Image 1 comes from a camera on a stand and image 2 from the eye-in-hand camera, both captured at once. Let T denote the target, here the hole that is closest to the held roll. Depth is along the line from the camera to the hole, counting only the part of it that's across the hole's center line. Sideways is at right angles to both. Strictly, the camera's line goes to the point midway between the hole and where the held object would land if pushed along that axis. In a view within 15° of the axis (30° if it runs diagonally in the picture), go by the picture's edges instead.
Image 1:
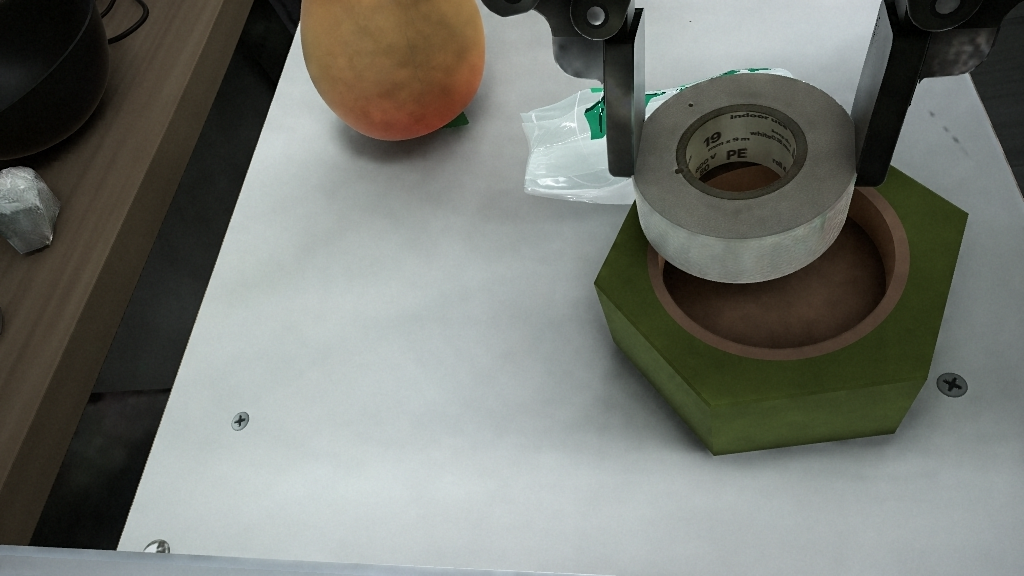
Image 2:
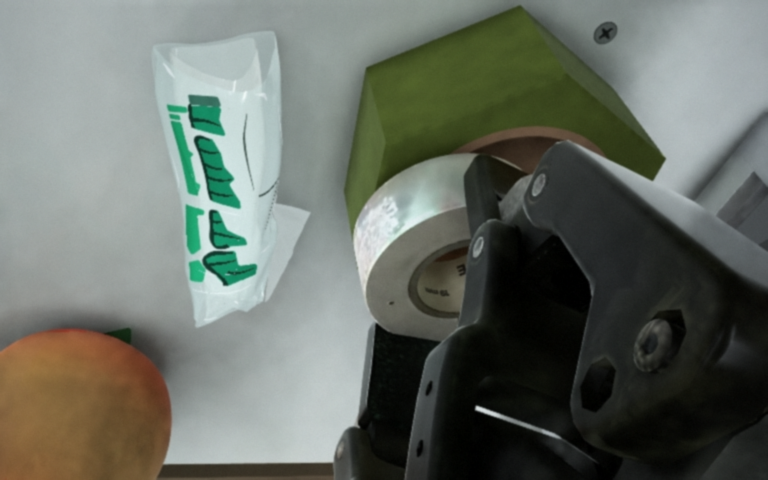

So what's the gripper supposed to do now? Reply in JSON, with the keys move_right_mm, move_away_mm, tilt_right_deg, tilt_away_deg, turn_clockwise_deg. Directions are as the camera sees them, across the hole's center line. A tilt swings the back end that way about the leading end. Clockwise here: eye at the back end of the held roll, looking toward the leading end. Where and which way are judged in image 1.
{"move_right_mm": 8.6, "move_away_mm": -15.8, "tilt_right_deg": -1, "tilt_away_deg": 1, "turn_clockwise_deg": 0}
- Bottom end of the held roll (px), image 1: [738, 198]
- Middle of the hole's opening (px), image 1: [770, 249]
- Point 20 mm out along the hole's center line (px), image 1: [774, 202]
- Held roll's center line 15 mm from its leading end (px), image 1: [739, 162]
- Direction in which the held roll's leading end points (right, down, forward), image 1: [0.27, 0.50, 0.83]
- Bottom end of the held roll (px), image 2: [447, 229]
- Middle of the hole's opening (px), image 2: [507, 217]
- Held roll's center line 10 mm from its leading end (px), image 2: [456, 254]
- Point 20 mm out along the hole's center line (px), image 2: [528, 268]
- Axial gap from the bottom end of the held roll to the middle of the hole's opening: 1 mm
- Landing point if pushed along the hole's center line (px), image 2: [446, 226]
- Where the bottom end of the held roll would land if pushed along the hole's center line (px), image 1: [738, 200]
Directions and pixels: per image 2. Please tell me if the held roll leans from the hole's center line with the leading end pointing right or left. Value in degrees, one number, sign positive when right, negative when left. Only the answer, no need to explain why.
-1
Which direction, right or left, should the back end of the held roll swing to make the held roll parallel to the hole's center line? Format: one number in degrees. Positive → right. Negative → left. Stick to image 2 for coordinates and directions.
-1
